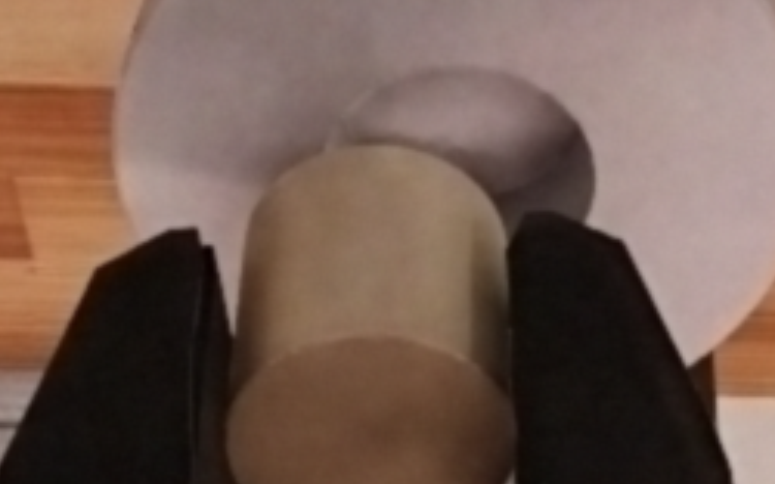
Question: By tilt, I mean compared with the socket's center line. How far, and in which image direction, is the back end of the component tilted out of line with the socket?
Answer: 4° to the right
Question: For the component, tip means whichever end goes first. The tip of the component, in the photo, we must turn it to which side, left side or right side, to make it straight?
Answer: right
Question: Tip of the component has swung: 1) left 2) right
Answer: 1
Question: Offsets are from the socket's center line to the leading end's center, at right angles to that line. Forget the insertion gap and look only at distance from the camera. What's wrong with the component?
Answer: Too far from the camera.
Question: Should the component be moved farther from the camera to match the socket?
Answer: No
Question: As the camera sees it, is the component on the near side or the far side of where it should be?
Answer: the far side
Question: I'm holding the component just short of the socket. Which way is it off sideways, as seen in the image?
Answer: Left.
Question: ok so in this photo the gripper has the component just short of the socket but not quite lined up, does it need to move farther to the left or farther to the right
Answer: farther to the right
